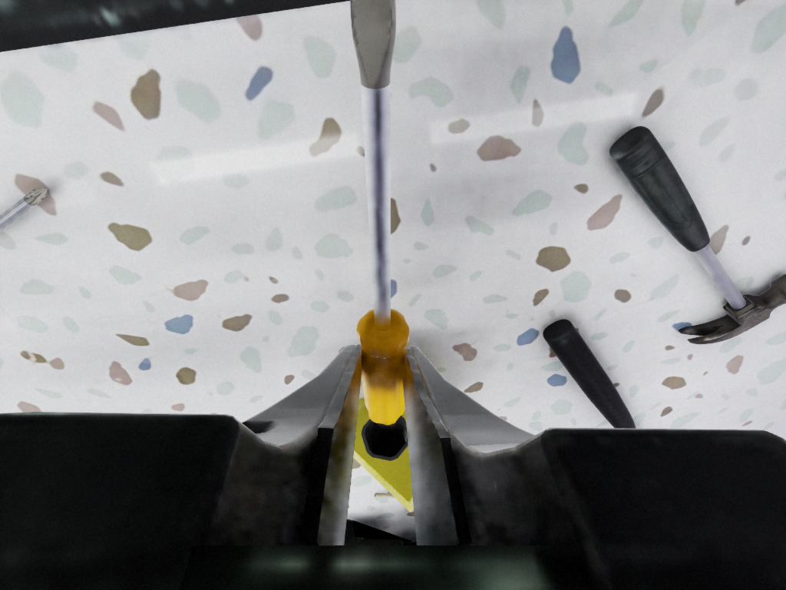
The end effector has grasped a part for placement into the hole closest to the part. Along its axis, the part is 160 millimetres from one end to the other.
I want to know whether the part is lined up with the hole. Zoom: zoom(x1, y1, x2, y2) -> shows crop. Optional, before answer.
zoom(330, 310, 510, 490)
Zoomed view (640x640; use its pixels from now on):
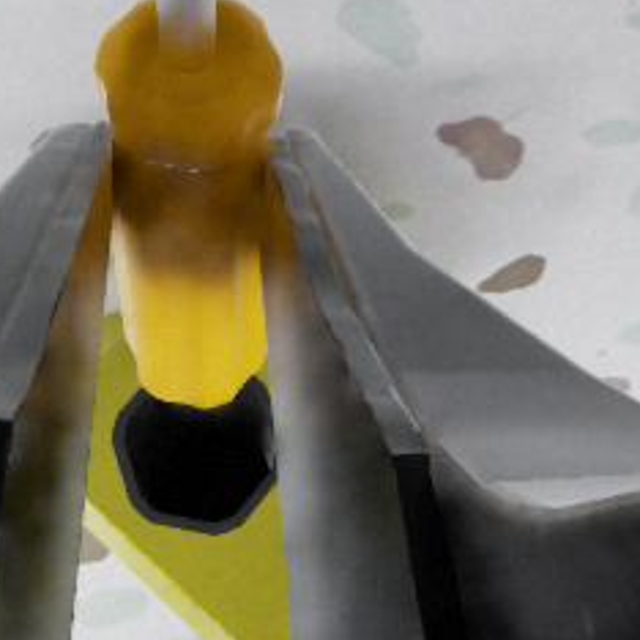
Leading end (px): [196, 345]
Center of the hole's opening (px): [199, 443]
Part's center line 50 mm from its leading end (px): [191, 149]
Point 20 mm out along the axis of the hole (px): [189, 404]
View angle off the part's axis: 22°
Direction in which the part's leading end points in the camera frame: [-0.01, 0.61, 0.79]
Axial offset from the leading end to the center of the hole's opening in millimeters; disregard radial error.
Can't tell exactly when looking along the axis: about 14 to 37 mm. A look from the side would settle it.
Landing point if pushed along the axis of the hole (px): [212, 418]
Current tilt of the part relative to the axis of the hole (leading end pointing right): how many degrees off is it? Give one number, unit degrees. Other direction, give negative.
-4
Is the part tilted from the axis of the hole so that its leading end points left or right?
Left
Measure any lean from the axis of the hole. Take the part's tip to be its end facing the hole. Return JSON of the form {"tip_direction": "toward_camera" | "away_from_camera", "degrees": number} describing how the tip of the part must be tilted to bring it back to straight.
{"tip_direction": "away_from_camera", "degrees": 3}
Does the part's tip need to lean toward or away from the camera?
It needs to lean away from the camera.
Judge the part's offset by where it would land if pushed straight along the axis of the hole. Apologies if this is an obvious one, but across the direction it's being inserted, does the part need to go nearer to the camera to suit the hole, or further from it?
nearer
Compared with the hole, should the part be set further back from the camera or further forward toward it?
Further forward
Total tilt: 5°
